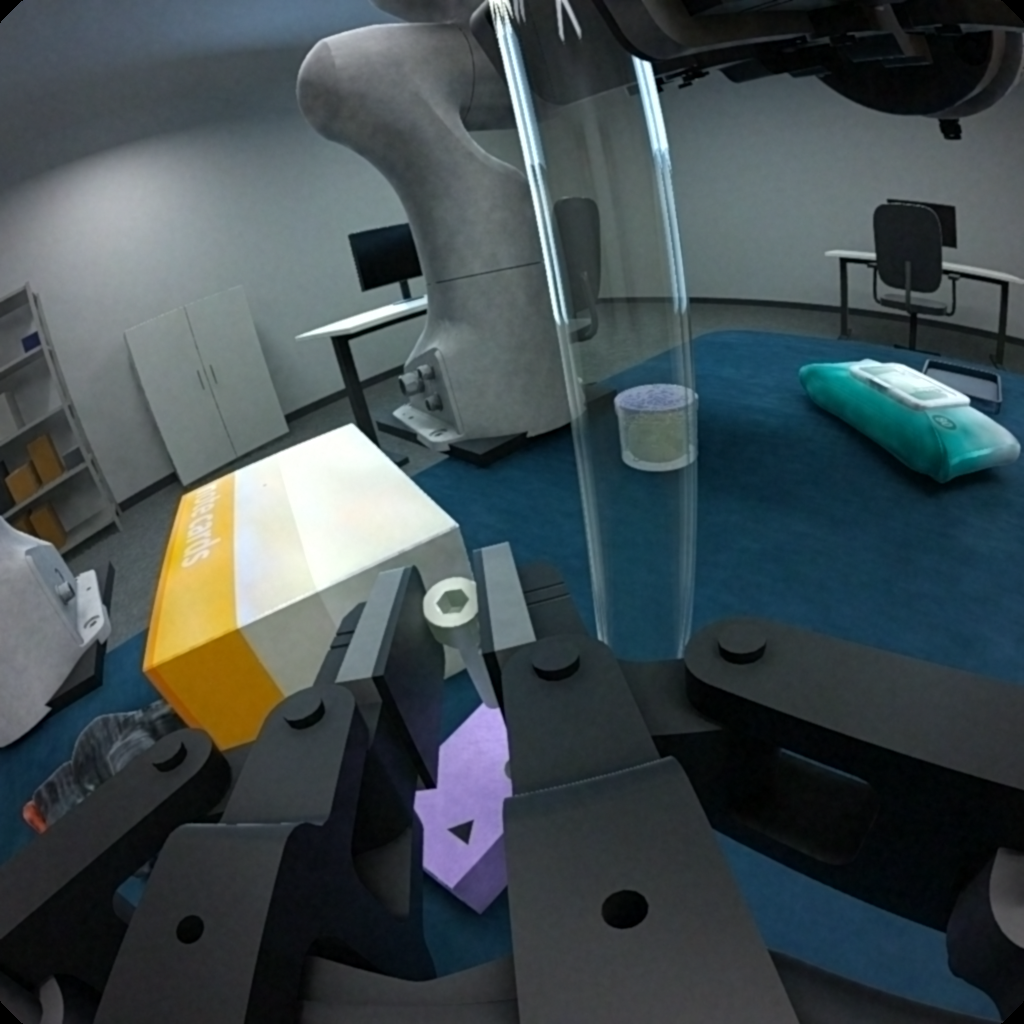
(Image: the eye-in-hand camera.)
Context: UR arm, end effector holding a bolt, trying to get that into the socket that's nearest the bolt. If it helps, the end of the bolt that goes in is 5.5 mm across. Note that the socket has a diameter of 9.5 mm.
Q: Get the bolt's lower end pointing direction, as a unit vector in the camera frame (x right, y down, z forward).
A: [0.16, 0.73, 0.66]
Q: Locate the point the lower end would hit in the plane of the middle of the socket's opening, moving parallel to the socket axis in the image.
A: (517, 762)
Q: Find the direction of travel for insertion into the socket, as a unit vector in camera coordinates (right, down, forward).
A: [0.18, 0.85, 0.50]
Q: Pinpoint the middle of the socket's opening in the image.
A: (520, 767)
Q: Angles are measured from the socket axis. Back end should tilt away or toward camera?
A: away
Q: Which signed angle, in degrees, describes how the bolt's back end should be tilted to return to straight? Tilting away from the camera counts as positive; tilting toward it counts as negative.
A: +11.7°
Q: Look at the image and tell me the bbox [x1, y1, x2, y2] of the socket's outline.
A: [504, 754, 536, 781]
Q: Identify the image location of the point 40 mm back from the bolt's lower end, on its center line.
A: (454, 606)
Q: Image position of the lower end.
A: (494, 699)
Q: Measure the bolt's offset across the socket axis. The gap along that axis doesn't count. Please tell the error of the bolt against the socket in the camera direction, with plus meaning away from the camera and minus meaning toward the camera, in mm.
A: +2 mm
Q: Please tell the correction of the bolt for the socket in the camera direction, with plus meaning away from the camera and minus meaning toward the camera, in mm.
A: -2 mm
